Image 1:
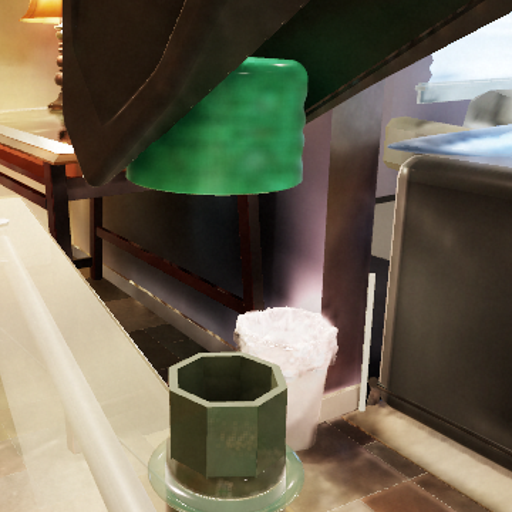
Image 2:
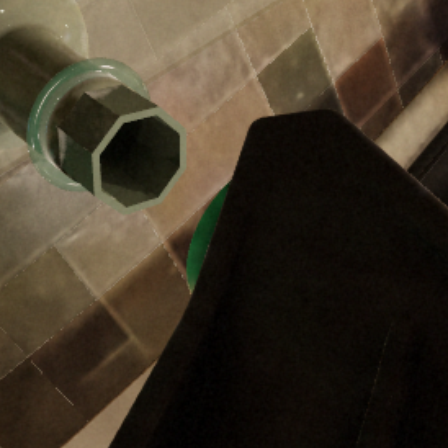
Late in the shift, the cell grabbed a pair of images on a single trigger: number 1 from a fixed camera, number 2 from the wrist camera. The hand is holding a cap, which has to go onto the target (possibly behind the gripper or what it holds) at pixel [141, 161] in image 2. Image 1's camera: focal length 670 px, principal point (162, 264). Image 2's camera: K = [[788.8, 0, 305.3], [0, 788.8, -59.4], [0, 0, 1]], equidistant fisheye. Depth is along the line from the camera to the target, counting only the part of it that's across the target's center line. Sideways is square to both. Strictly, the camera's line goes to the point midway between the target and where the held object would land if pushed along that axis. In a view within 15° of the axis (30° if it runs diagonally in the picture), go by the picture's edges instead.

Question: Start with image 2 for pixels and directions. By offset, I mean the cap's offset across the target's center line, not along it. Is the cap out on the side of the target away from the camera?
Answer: No
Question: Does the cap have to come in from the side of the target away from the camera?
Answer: No
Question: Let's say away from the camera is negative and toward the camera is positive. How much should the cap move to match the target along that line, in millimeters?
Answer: -3 mm
